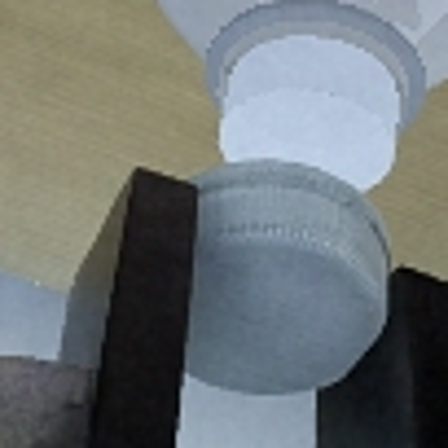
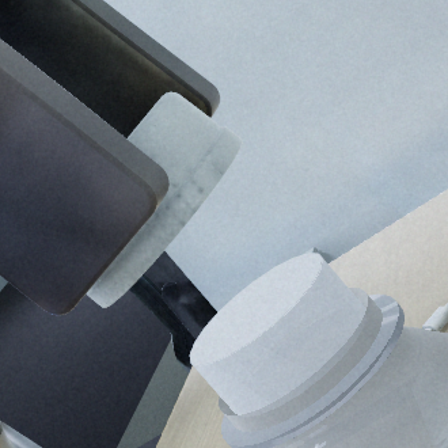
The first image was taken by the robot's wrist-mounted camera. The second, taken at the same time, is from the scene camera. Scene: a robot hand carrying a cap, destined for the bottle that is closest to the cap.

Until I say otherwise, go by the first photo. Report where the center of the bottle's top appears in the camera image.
(306, 148)
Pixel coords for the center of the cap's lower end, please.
(268, 248)
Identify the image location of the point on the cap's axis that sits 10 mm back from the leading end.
(264, 314)
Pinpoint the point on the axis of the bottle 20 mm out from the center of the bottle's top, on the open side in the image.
(289, 283)
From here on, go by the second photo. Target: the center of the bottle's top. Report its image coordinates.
(253, 307)
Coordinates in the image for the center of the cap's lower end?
(172, 224)
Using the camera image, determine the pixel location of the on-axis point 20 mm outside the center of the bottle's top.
(155, 194)
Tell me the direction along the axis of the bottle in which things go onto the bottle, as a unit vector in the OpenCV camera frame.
[0.66, 0.75, 0.05]
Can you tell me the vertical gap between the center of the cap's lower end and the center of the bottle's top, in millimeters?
16.0
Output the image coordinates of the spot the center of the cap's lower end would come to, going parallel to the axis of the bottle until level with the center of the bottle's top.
(252, 316)
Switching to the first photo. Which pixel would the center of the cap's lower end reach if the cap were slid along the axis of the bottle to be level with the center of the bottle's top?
(283, 142)
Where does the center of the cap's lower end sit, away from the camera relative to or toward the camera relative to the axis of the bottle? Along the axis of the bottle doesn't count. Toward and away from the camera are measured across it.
toward
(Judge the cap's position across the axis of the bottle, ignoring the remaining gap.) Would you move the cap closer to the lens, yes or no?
No
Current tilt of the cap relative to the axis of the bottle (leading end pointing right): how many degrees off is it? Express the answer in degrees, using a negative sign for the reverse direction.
-3
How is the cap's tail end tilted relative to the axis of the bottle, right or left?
right
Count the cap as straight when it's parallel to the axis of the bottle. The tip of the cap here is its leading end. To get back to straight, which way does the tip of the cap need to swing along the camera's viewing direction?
Toward the camera
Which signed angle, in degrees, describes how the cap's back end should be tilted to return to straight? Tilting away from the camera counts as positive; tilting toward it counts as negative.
+10°
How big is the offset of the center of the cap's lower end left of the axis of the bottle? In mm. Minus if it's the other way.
2.9
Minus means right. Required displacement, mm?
-2.9 mm
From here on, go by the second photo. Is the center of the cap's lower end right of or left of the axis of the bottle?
left
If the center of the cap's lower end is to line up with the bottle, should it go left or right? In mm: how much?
0.8 mm right
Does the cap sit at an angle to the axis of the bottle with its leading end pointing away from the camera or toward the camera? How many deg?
4° toward
